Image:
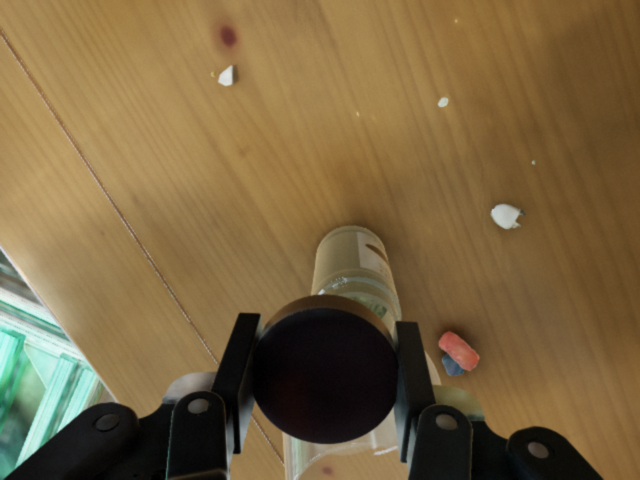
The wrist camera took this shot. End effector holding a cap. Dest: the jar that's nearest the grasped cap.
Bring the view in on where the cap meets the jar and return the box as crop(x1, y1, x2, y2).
crop(130, 160, 430, 460)
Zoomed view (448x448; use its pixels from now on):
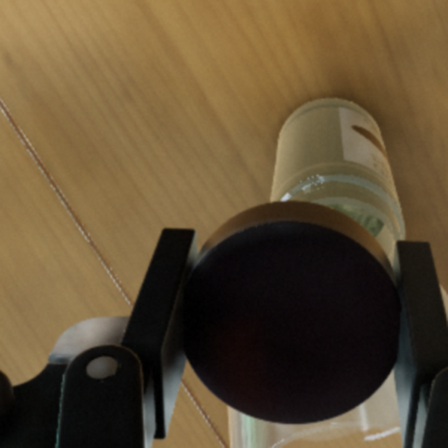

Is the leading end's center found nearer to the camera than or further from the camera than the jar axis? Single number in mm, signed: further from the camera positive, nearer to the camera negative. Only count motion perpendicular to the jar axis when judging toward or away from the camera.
-18

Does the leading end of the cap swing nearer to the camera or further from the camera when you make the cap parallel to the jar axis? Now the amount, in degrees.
nearer, 6°
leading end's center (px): [292, 298]
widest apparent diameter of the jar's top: 136 px
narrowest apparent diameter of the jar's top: 117 px
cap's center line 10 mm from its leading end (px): [290, 323]
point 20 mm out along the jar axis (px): [338, 300]
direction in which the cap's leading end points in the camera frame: [0.05, -0.24, 0.97]
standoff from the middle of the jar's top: 45 mm
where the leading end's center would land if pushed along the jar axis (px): [297, 202]
